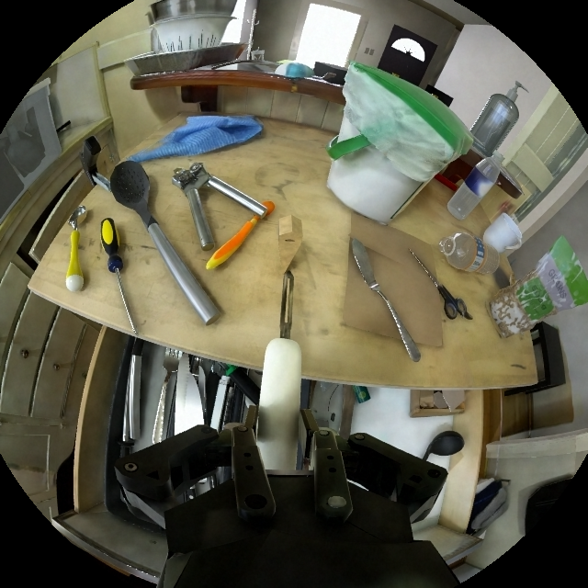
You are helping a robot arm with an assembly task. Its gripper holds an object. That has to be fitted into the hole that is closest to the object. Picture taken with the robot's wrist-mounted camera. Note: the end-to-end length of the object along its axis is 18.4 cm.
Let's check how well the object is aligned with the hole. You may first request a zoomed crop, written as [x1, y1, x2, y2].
[230, 220, 330, 320]
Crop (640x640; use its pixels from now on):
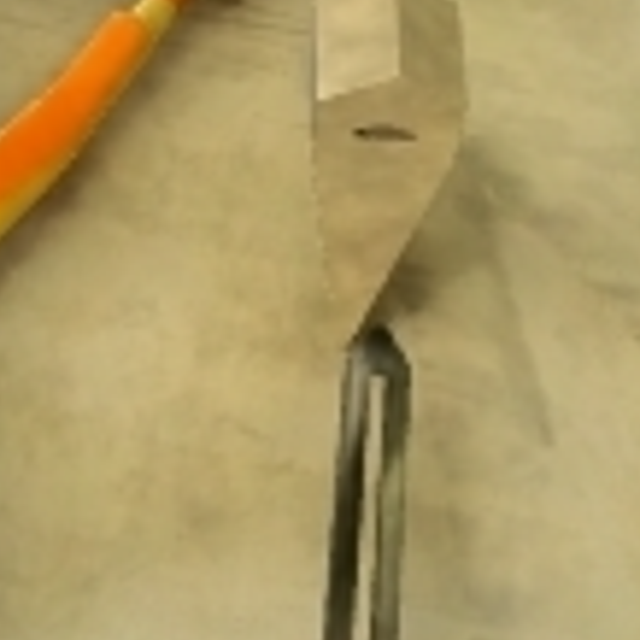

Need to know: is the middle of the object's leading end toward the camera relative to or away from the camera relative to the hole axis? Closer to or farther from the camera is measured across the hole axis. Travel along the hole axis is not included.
Away

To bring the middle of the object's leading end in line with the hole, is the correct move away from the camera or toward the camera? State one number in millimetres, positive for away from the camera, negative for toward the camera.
-4.5

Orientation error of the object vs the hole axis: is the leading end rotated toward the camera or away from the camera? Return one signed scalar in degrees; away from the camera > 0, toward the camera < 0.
5

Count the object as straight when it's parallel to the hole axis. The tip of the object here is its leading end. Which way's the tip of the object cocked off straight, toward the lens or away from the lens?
Away

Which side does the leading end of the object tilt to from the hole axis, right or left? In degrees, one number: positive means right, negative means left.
6

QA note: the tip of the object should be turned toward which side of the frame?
Left
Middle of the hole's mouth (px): [387, 132]
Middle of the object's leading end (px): [381, 325]
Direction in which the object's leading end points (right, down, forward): [0.06, -0.85, 0.52]
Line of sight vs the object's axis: 53°
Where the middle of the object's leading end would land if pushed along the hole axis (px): [374, 151]
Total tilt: 7°
